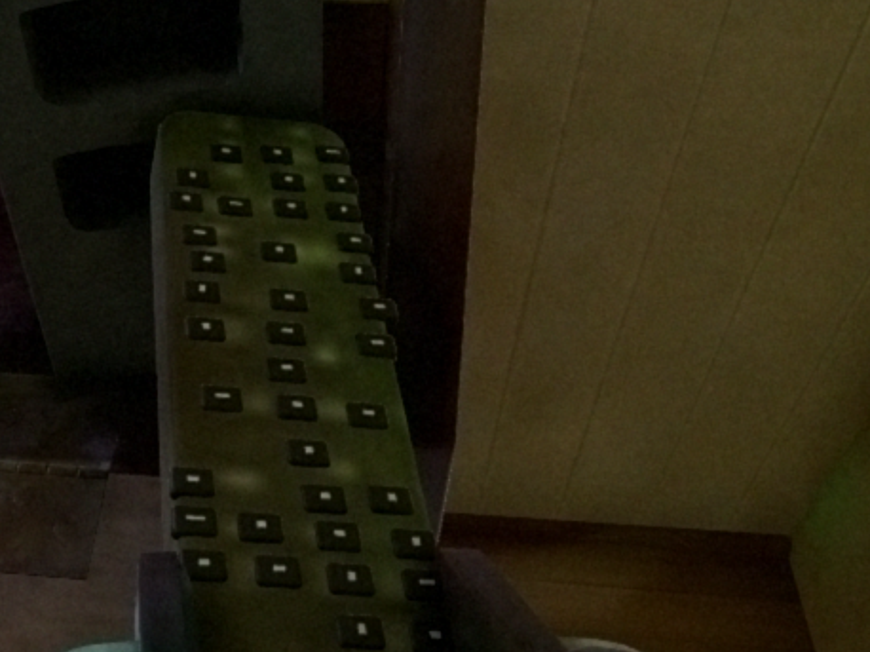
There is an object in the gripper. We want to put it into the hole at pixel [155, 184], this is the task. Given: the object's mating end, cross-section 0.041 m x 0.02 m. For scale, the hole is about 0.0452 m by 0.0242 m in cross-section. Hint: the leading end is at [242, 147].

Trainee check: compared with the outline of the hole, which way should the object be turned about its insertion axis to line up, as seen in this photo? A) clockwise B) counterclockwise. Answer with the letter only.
B
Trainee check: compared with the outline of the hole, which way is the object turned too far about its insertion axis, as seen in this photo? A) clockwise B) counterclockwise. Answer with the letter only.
A
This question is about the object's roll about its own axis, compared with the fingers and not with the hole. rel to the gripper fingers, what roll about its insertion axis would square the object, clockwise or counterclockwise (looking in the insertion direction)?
counterclockwise
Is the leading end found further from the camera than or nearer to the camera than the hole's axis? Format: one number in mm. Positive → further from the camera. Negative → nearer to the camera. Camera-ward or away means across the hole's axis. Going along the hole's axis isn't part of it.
-10
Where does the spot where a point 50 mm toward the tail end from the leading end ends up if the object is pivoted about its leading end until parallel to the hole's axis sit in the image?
[262, 307]
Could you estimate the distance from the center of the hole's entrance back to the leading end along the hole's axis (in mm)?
2 mm
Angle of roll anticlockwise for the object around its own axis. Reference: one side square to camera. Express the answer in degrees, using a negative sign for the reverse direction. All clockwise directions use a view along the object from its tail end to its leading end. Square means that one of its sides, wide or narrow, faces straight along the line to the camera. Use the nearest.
-17.5
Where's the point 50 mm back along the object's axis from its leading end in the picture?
[262, 304]
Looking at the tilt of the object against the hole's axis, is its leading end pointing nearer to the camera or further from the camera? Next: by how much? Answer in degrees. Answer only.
further, 0.9 degrees
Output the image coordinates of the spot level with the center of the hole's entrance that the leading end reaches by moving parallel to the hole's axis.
[242, 141]
